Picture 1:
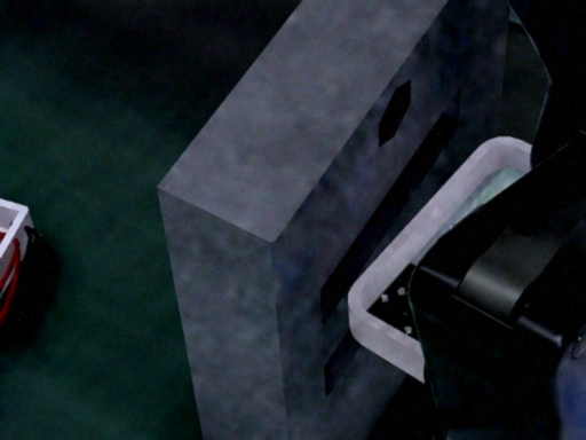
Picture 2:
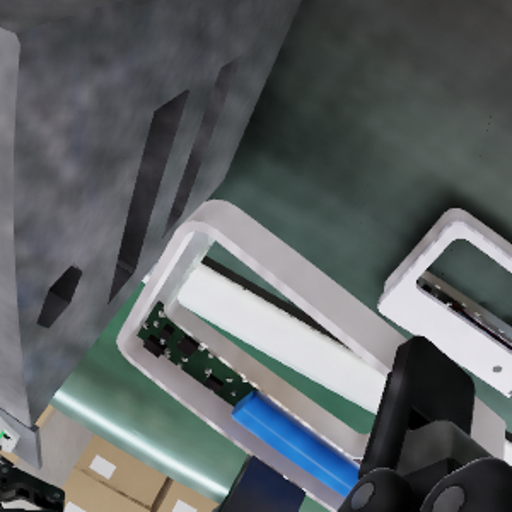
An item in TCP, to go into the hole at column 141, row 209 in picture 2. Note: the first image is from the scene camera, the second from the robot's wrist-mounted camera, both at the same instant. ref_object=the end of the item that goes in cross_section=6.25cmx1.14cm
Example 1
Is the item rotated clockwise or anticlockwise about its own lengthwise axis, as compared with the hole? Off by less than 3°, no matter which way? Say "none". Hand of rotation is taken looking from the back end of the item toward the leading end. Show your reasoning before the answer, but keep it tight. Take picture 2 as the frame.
Across its leading end, its midline runs from (141, 291) to (163, 267)
Matched to the hole, that would run from (141, 292) to (163, 267)
So it's rolled about 2° clockwise
So: none
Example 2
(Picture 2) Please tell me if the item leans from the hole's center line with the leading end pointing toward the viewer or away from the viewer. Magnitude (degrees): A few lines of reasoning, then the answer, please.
Leading end at (152, 279)
50 mm back along its center line: (305, 392)
If it were straight, that would be at (320, 373)
The difference has a component of 2.4 px away from the viewer
At about 0.98 px/mm, that's 2.4 / 0.98 = 2.4 mm
Its back end leans asin(2.4 / 50) = 3° that way, so its leading end points toward the viewer
So: Toward, 3°
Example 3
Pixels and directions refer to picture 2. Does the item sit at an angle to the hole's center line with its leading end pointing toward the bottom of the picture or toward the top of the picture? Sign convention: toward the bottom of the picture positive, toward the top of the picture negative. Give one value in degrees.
-8
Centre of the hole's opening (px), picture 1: (393, 204)
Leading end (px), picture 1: (418, 227)
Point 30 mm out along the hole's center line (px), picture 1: (504, 255)
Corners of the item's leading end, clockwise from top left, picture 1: (489, 135), (488, 164), (345, 323), (342, 295)
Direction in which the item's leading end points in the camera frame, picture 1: [-0.78, -0.46, 0.43]
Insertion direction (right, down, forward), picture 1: [-0.85, -0.41, 0.32]
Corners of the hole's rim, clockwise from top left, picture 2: (154, 111), (191, 86), (135, 271), (107, 305)
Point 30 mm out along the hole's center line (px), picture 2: (241, 265)
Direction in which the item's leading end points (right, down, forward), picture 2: [-0.80, -0.60, 0.00]
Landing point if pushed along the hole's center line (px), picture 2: (114, 257)
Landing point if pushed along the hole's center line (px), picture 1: (373, 206)
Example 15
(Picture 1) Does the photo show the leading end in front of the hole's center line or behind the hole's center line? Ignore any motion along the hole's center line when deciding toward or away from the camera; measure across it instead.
In front
